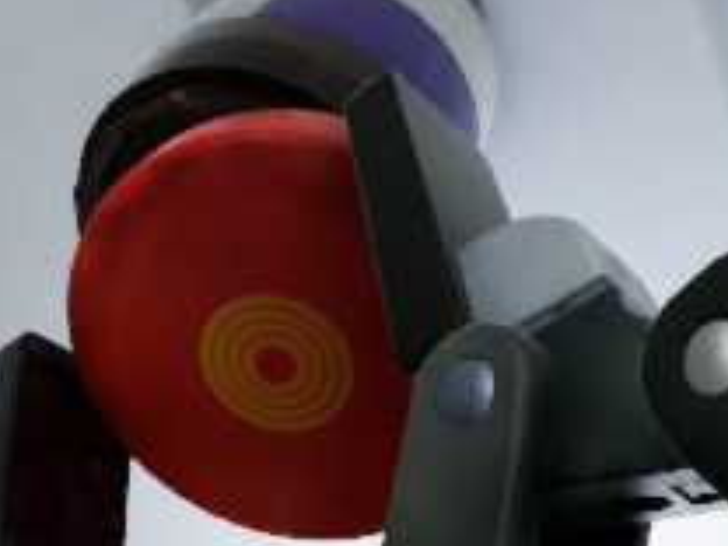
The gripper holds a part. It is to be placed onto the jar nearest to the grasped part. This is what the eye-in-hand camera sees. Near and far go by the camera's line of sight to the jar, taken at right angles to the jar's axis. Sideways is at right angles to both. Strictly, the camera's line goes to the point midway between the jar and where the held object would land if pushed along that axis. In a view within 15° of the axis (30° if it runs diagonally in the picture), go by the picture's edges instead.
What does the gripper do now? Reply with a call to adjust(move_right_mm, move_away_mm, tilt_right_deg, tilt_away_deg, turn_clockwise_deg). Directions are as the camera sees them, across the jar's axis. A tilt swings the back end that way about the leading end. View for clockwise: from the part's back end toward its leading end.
adjust(-15.5, 12.1, 1, 10, 0)
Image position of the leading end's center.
[298, 326]
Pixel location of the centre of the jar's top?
[219, 262]
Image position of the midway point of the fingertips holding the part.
[219, 234]
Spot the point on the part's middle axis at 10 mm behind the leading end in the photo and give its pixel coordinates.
[277, 361]
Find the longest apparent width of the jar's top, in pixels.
340 px
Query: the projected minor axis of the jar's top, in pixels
255 px
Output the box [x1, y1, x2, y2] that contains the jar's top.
[71, 105, 386, 395]
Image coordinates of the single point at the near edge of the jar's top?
[294, 135]
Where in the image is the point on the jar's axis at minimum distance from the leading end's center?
[177, 317]
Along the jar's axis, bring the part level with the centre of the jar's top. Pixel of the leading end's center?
[332, 266]
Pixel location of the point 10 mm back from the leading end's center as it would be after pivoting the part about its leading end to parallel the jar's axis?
[272, 370]
